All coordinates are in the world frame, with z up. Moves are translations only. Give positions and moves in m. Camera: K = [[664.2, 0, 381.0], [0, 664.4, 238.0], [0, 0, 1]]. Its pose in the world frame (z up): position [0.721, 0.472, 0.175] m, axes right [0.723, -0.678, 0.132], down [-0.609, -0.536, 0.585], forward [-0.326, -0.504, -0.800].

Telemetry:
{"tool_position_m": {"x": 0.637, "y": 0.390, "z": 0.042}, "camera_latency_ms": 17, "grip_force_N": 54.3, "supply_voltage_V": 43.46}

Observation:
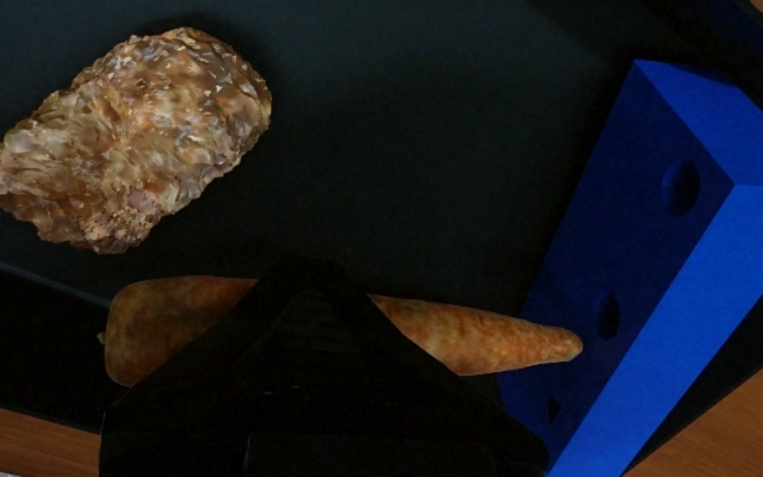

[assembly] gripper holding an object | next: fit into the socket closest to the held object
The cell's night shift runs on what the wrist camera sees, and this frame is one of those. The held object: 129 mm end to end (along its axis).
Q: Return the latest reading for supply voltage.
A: 43.46 V
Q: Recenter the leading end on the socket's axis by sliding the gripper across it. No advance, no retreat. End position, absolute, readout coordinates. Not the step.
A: {"x": 0.648, "y": 0.399, "z": 0.044}
